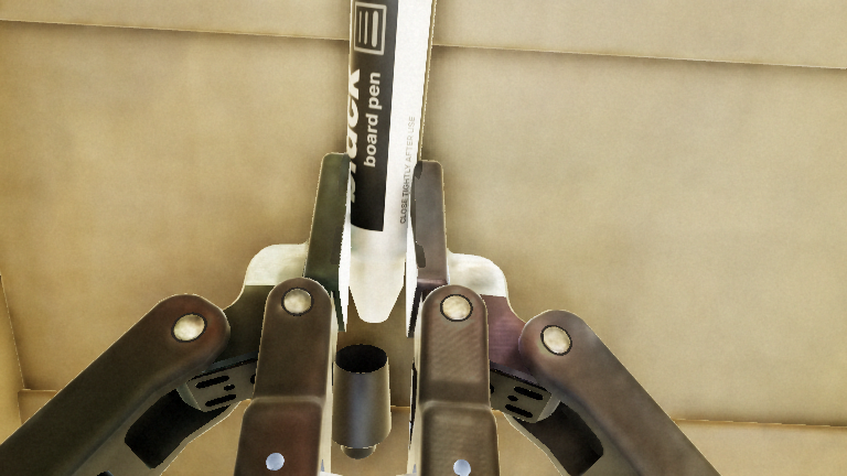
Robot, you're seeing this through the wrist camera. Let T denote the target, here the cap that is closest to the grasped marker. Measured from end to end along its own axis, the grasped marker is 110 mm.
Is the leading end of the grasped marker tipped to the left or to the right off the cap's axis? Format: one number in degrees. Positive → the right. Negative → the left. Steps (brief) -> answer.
Leading end at (373, 314)
50 mm back along its center line: (385, 133)
If it were straight, that would be at (380, 129)
The difference has a component of 4.9 px to the right
At about 4.23 px/mm, that's 4.9 / 4.23 = 1.2 mm
Its back end leans asin(1.2 / 50) = 1° that way, so its leading end points to the left
So: -1

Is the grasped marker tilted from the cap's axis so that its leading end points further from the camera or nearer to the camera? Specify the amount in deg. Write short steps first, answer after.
If it were straight, the grasped marker would be seen about 62° from end-on
It's seen about 58° from end-on
Its back end leans 62 - 58 = 4° nearer to the camera, so its leading end points further from the camera
So: further, 4°

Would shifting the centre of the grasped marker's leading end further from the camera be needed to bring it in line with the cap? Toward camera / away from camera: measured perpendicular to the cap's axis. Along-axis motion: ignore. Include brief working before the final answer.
Leading end at (373, 314), cap at (360, 359)
Gap along the axis ≈ 12.8 mm
Pushed straight in, it lands at (372, 355)
Its miss has a component of 3.7 px further from the camera
Scale that way ≈ 1.97 px/mm
Offset = 3.7 / 1.97 = 1.9 mm
So: no

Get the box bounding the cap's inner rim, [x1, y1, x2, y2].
[334, 345, 386, 374]

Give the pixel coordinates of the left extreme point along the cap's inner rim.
(334, 358)

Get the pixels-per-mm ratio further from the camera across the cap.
2.0

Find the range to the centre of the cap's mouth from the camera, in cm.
16.0 cm

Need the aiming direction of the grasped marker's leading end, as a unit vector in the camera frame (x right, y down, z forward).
[-0.09, 0.91, 0.41]

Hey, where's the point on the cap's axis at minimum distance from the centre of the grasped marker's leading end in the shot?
(362, 317)

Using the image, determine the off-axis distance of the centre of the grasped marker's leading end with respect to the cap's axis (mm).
3.6 mm
